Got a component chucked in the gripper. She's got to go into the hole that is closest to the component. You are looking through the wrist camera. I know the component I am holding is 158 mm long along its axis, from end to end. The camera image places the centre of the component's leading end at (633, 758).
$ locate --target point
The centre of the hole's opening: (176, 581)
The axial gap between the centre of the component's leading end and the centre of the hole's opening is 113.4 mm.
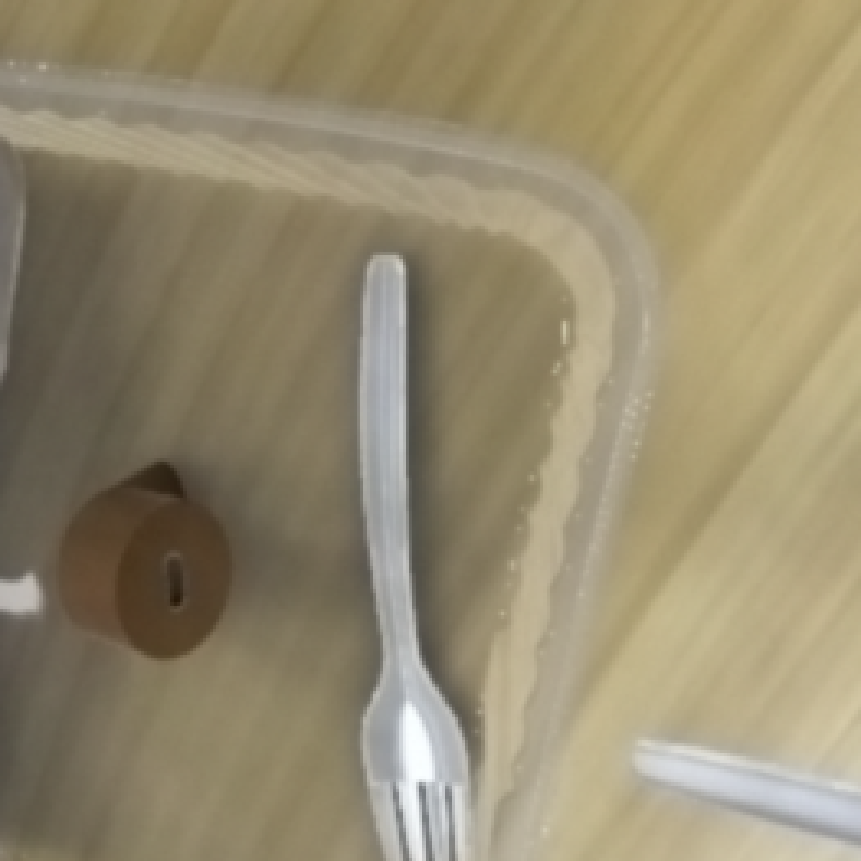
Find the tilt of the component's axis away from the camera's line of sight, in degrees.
65.4

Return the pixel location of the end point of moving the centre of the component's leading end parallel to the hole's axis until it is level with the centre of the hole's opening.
(179, 623)

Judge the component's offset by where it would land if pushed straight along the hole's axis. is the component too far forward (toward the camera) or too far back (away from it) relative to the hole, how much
too far back, 4 mm

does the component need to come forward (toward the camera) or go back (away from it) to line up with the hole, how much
forward, 4 mm
